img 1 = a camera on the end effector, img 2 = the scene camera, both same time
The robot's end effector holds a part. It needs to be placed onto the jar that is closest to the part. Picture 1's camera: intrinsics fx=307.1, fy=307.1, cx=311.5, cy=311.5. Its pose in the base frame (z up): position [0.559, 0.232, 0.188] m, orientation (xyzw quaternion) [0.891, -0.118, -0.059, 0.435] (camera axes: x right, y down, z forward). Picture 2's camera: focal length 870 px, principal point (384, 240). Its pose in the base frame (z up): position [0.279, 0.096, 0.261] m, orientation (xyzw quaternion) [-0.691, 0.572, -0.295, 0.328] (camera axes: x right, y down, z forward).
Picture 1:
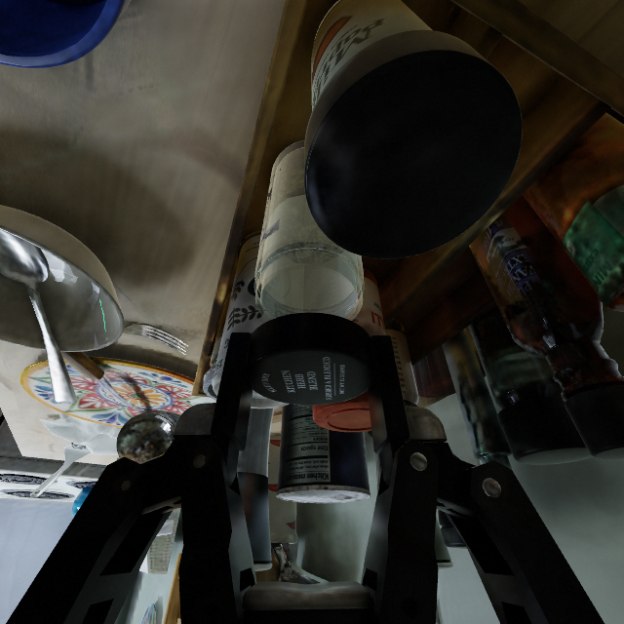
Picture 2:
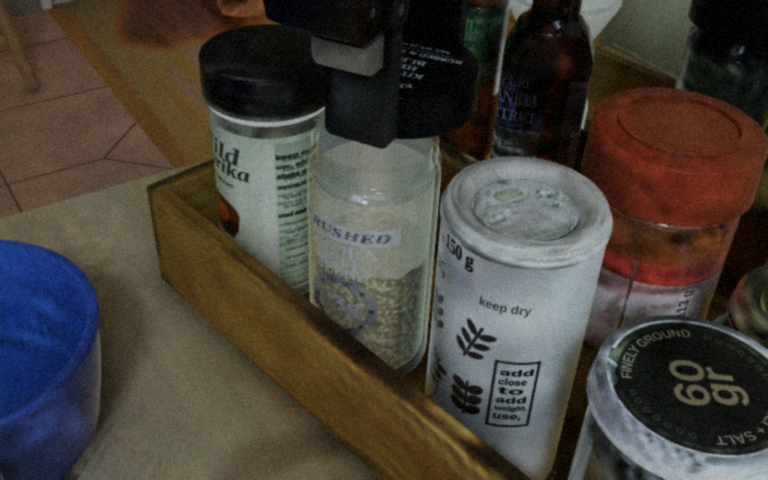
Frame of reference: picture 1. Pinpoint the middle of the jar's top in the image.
(309, 304)
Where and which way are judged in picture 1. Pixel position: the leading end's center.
(310, 349)
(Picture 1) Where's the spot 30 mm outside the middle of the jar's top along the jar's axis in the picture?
(308, 370)
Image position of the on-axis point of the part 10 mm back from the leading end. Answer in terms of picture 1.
(310, 371)
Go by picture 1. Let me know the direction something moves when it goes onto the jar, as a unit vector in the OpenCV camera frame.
[0.00, -0.79, 0.61]
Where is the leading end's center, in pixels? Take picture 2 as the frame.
(401, 100)
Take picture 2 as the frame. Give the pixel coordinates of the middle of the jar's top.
(375, 137)
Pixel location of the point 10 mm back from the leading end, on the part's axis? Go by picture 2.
(402, 72)
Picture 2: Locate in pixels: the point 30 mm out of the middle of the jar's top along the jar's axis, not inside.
(377, 56)
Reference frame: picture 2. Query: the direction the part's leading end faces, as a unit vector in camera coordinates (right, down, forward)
[-0.04, 0.79, 0.61]
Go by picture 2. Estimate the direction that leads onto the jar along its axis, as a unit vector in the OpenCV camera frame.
[-0.03, 0.79, 0.61]
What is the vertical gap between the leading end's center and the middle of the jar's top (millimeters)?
16.2 mm
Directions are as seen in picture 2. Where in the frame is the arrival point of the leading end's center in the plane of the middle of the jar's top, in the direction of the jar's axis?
(399, 143)
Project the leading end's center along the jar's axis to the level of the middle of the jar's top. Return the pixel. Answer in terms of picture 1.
(310, 317)
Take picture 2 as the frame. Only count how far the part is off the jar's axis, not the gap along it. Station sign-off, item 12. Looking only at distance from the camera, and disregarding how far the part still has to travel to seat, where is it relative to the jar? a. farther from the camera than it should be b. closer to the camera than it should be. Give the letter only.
b
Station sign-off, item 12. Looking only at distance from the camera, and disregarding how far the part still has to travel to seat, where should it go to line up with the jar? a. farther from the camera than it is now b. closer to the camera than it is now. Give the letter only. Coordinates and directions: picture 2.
a
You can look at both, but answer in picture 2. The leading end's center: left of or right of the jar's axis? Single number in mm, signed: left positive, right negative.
-8.3
